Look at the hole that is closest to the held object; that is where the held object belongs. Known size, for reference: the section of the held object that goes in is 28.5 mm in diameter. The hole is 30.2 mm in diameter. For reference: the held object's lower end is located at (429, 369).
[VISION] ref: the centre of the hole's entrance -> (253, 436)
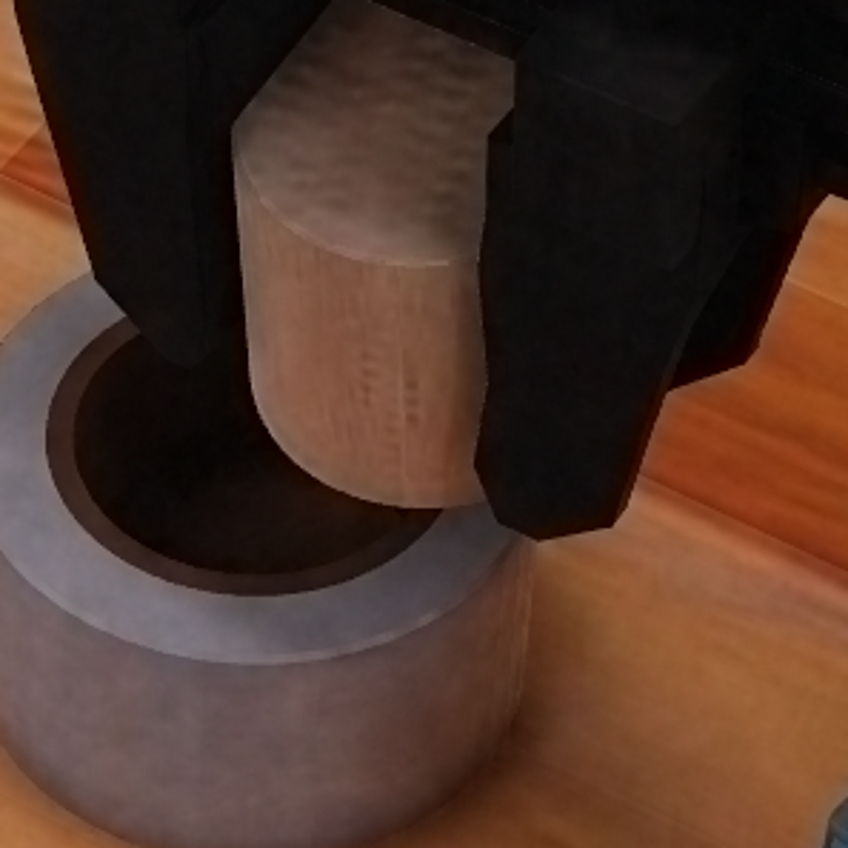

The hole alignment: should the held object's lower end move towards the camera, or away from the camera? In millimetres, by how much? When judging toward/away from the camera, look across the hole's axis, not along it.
away, 7.6 mm

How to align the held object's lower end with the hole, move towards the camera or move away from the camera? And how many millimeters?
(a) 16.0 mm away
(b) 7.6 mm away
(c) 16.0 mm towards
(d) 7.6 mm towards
b

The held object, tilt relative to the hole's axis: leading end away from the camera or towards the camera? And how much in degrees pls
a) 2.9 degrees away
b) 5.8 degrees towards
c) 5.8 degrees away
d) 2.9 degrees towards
c

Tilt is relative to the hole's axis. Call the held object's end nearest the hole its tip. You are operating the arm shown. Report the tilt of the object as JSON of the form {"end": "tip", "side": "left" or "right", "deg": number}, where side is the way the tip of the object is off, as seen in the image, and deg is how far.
{"end": "tip", "side": "right", "deg": 3.7}

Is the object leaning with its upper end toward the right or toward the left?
Its upper end is leaning toward the left.
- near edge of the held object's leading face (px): (425, 514)
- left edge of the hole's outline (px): (71, 428)
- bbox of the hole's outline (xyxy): [73, 305, 434, 573]
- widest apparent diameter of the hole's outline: 361 px
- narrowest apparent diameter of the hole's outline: 268 px
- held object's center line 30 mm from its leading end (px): (419, 125)
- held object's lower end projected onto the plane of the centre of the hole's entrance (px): (419, 513)
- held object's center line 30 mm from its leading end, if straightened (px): (446, 96)
